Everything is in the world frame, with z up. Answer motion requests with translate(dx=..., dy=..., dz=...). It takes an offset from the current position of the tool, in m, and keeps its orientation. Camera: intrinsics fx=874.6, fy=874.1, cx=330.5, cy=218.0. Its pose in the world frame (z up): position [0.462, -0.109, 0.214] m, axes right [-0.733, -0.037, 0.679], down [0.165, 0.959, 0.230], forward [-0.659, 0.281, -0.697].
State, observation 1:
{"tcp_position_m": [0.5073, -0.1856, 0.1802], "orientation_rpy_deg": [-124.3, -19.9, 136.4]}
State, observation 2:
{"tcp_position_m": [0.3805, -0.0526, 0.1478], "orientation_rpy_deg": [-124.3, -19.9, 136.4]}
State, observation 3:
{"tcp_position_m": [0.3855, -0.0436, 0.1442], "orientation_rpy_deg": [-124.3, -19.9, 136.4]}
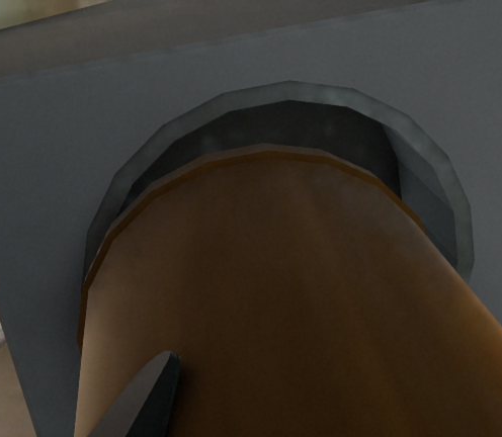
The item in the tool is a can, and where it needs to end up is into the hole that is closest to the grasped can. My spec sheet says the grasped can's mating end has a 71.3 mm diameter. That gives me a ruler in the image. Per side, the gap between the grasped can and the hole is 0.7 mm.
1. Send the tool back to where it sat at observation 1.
translate(dx=0.1218, dy=-0.1420, dz=0.0360)
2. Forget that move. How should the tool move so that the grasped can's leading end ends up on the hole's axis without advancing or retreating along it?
translate(dx=-0.0042, dy=-0.0062, dz=0.0029)
